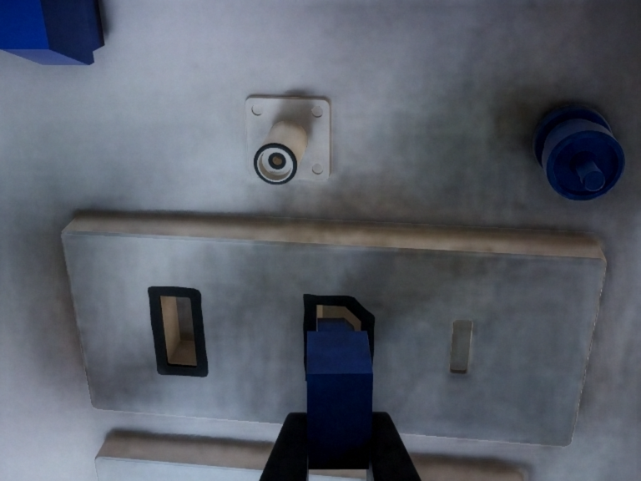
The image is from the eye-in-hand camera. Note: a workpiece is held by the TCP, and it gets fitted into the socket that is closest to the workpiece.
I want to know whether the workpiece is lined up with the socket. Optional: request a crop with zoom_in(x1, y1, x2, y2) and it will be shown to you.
zoom_in(230, 220, 470, 460)
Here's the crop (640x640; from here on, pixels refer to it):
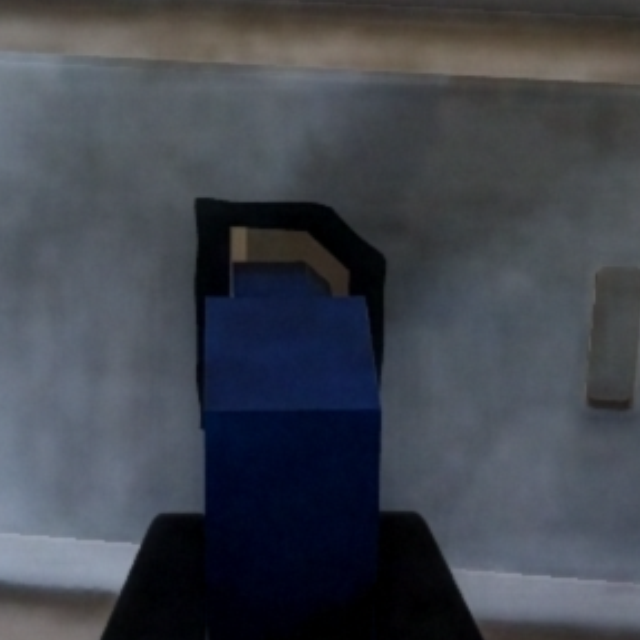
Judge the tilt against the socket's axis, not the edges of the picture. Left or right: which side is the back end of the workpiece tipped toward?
Right
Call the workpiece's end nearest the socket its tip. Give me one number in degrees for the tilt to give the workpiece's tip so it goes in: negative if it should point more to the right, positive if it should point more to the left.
-6.3°
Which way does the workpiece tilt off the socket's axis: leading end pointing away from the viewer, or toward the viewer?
Away
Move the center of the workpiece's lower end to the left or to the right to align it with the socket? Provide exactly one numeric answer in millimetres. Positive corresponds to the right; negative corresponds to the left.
0
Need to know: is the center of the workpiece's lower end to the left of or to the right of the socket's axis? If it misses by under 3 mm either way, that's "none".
none
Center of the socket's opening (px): (288, 323)
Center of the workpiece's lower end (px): (280, 351)
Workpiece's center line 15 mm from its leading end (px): (285, 450)
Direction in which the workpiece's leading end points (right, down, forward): [-0.01, -0.35, 0.94]
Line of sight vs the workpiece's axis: 29.3 degrees
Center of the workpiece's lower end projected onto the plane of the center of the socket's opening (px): (285, 324)
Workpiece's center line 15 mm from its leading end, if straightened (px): (260, 466)
